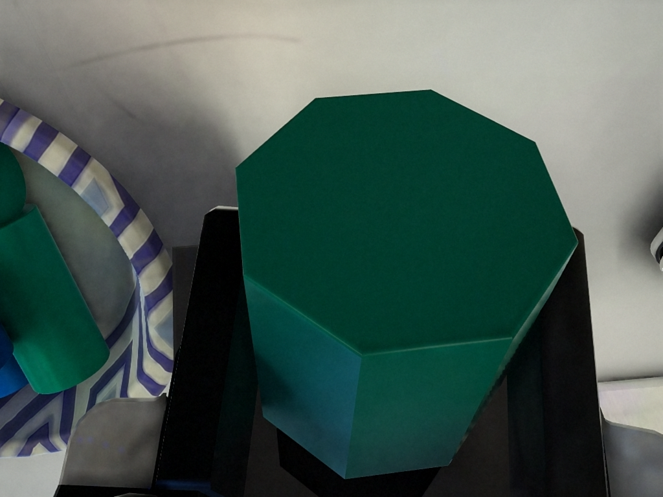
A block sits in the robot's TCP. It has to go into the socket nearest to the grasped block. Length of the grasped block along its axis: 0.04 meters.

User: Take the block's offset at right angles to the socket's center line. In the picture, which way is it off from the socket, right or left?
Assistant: left

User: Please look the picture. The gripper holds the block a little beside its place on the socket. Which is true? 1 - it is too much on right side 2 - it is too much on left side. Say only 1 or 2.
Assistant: 2

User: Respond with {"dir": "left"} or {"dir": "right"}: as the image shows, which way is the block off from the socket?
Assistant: {"dir": "left"}

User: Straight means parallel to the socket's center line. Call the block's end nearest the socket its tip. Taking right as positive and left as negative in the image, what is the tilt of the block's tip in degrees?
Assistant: 2°

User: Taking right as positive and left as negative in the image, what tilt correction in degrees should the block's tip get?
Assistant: -2°

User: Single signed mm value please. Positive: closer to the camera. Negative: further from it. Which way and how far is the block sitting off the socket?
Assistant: 7.9

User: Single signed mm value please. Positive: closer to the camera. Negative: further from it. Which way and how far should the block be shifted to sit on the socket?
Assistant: -7.9

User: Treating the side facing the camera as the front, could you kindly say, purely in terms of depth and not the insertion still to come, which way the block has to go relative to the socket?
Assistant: Toward the back
